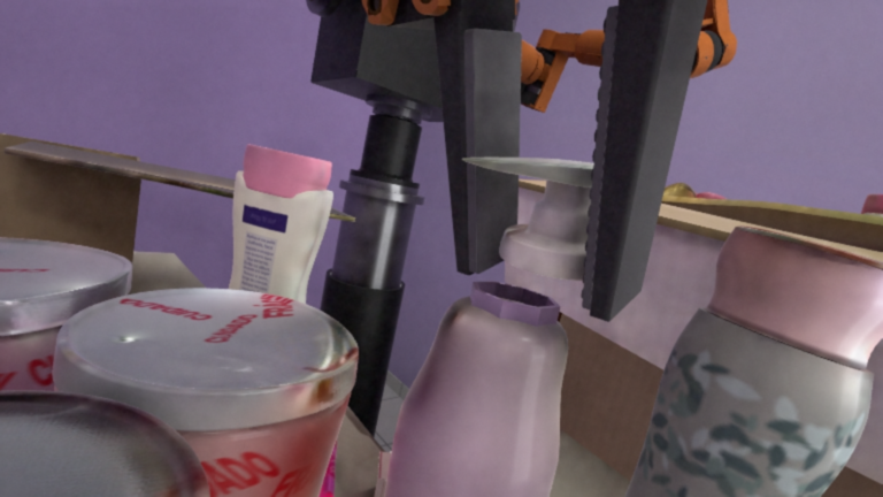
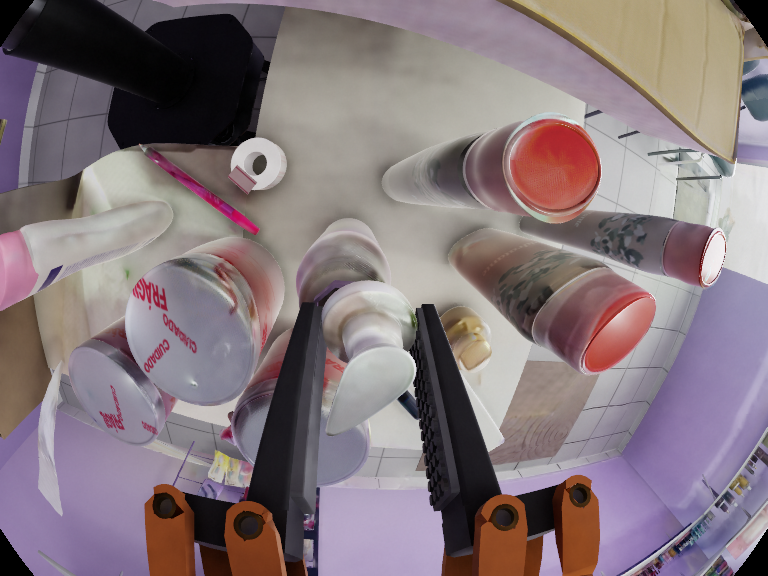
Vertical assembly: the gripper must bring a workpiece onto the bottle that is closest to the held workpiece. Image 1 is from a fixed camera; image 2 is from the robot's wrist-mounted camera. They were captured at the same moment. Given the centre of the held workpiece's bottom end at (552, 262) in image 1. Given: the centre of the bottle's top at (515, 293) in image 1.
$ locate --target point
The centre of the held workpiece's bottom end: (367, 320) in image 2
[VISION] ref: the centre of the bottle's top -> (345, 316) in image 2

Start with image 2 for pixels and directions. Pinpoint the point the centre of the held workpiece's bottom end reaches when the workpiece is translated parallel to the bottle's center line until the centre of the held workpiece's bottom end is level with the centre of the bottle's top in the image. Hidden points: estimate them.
(365, 307)
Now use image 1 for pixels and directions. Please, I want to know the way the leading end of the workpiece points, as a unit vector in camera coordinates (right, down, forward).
[-0.09, 0.95, 0.29]
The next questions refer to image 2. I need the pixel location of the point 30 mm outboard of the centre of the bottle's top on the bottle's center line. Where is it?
(345, 356)
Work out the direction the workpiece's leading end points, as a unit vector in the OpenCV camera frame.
[-0.11, -0.48, 0.87]
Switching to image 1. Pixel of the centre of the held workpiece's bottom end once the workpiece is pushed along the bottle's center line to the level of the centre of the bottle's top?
(542, 300)
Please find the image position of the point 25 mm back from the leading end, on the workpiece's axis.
(568, 173)
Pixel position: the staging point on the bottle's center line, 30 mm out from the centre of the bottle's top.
(540, 192)
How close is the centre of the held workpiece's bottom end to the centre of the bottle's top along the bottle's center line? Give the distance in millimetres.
11.6 mm
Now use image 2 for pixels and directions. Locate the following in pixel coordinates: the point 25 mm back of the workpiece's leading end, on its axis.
(373, 371)
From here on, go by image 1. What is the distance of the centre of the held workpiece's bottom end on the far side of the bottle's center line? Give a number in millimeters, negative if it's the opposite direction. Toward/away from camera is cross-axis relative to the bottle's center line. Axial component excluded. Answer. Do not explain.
-0.4
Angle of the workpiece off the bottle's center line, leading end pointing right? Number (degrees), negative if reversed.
4
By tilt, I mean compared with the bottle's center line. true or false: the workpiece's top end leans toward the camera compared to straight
true
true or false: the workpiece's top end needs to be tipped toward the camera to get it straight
false
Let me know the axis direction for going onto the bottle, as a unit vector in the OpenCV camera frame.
[-0.21, 0.97, 0.14]
